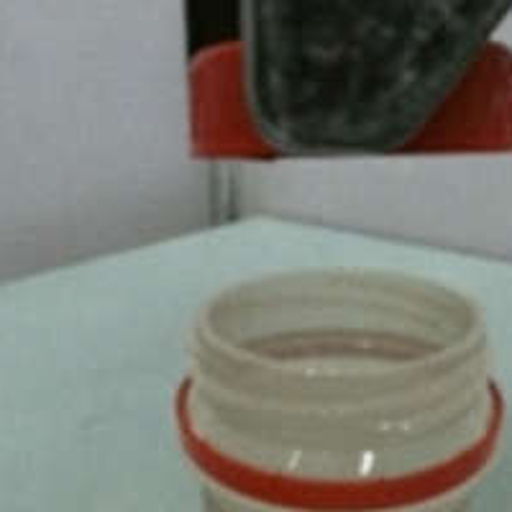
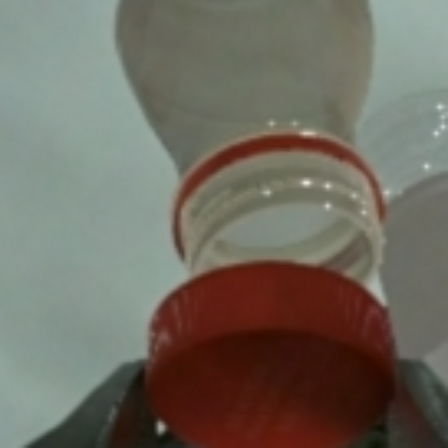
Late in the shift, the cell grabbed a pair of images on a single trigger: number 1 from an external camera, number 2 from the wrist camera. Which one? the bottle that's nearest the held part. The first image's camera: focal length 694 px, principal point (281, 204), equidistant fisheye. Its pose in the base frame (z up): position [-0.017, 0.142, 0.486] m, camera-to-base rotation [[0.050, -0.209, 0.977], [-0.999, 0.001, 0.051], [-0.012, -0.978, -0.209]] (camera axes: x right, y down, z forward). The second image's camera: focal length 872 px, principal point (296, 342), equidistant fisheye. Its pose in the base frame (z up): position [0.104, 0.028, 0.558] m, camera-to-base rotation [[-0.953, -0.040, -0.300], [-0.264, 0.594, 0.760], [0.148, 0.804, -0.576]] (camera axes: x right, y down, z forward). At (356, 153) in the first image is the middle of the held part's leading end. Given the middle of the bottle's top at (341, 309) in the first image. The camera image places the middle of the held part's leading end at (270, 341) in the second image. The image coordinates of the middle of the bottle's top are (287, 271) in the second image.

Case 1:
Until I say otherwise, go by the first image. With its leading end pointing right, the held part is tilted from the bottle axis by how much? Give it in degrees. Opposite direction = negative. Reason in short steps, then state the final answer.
Leading end at (356, 153)
10 mm back along its center line: (354, 70)
If it were straight, that would be at (357, 69)
The difference has a component of 2.3 px left
At about 8.39 px/mm, that's 2.3 / 8.39 = 0.3 mm
Its tail end leans asin(0.3 / 10) = 2° that way, so its leading end points right
So: +2

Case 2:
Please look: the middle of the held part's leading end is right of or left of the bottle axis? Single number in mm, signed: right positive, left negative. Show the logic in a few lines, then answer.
Leading end at (356, 153), bottle at (341, 309)
Gap along the axis ≈ 17.5 mm
Pushed straight on, it lands at (355, 292)
Its miss has a component of 13.5 px right
Scale that way ≈ 8.23 px/mm
Offset = 13.5 / 8.23 = 1.6 mm
So: +1.6

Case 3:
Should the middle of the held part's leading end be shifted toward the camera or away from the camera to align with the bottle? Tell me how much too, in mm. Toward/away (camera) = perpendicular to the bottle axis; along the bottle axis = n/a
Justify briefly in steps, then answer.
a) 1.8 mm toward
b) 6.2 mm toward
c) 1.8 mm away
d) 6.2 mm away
The first image: leading end at (356, 153), bottle at (341, 309)
The second image: leading end at (270, 341), bottle at (287, 271)
Let g be the gap along the axis, d the offset away from the first image's camera, and s the offset to the right in the first image
s ≈ 1.6 mm
In the first image it looks 18.6 mm out along the axis: 0.94 g + 0.35 d = 18.6
In the second image it looks -5.0 mm across the axis (right is positive): -0.91 d + 0.42 s = -5.0
Solving: g = 17.5 mm, d = 6.2 mm
So: b

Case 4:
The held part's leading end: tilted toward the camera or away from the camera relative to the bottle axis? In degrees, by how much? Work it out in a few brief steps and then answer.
If it were straight, the held part would be seen about 82° from end-on
It's seen about 89° from end-on
Its tail end leans 89 - 82 = 7° away from the camera, so its leading end points toward the camera
So: Toward, 7°
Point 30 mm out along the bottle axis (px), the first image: (342, 47)
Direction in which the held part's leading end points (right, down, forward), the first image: [0.03, 1.00, 0.09]
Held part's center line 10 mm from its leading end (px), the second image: (270, 392)
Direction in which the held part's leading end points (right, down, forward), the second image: [-0.03, -0.81, 0.59]
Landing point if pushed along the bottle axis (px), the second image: (257, 261)

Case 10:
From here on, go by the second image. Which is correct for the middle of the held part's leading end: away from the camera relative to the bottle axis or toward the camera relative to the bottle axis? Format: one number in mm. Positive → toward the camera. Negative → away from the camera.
+4.0

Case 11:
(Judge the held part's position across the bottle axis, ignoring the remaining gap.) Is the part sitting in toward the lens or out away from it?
in
